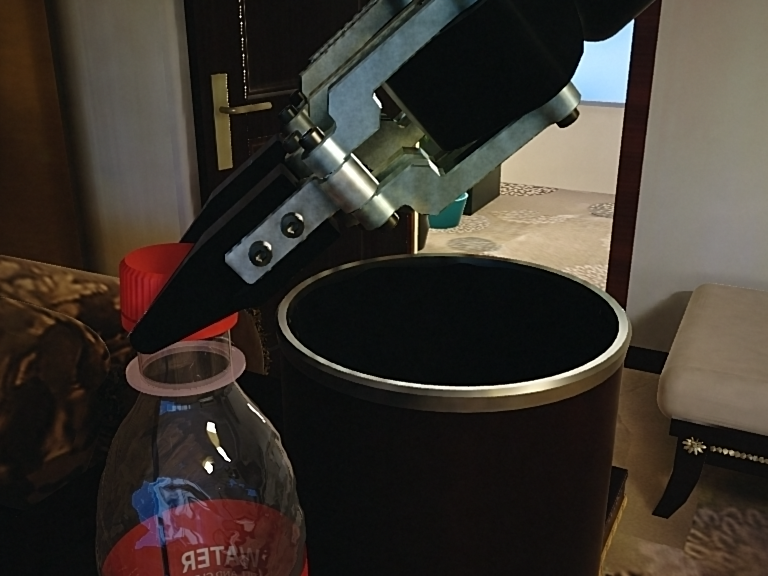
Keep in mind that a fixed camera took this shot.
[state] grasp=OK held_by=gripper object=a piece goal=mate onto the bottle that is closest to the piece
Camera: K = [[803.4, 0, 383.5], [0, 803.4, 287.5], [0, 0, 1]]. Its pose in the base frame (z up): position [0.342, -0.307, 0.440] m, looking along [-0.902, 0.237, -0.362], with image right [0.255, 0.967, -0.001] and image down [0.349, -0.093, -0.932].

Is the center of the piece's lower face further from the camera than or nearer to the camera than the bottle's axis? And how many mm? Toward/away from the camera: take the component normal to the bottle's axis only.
Further, 0.5 mm
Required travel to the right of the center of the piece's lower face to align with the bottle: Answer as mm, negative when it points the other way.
0.3
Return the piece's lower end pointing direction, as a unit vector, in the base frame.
[0.01, -0.06, -1.00]
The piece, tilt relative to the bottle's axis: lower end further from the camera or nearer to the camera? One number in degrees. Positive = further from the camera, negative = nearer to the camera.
-1
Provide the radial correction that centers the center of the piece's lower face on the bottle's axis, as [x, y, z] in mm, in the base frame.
[0.5, 0.3, 0.0]
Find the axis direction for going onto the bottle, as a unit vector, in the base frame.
[0.00, 0.00, -1.00]
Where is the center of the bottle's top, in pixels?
(186, 363)
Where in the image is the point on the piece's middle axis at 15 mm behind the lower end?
(178, 266)
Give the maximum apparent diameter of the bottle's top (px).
120 px
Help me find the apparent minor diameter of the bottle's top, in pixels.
50 px
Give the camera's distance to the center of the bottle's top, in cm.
23.1 cm
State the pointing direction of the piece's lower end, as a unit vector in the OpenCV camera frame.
[-0.05, 0.94, 0.34]
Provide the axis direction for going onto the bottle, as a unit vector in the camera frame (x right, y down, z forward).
[0.00, 0.93, 0.36]
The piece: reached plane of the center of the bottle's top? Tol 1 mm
No
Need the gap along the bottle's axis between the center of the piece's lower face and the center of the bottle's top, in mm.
13.3 mm
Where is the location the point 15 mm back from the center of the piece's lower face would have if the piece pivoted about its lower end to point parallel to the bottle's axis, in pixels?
(175, 267)
